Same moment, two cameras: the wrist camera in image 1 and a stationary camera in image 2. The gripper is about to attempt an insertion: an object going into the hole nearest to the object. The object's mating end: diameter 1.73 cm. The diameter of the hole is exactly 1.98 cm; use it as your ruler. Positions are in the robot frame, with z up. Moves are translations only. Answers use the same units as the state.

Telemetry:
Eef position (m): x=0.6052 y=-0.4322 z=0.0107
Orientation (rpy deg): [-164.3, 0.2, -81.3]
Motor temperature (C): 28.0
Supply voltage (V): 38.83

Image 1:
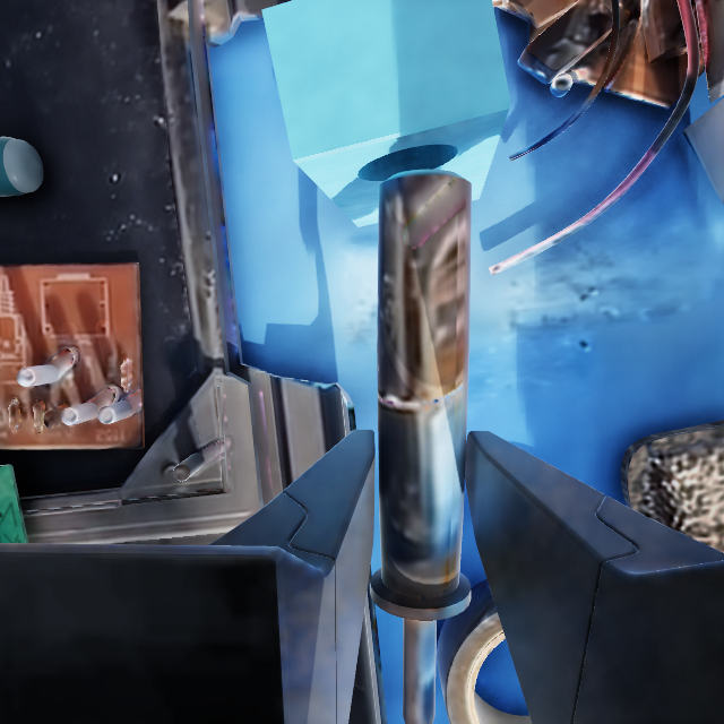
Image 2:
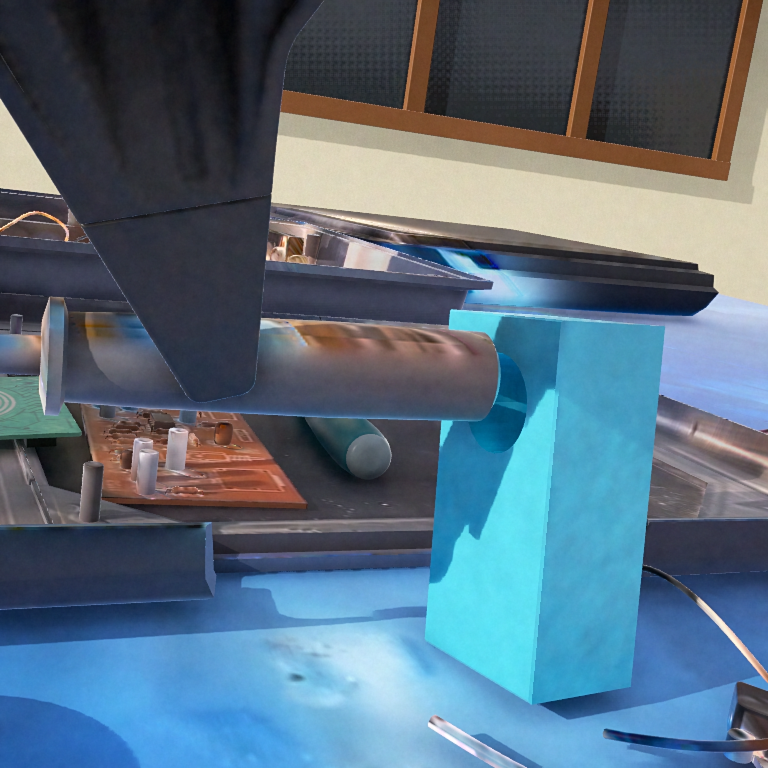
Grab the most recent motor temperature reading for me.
28.0 C
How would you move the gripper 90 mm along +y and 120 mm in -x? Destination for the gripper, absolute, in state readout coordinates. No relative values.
x=0.4852 y=-0.3422 z=0.0107
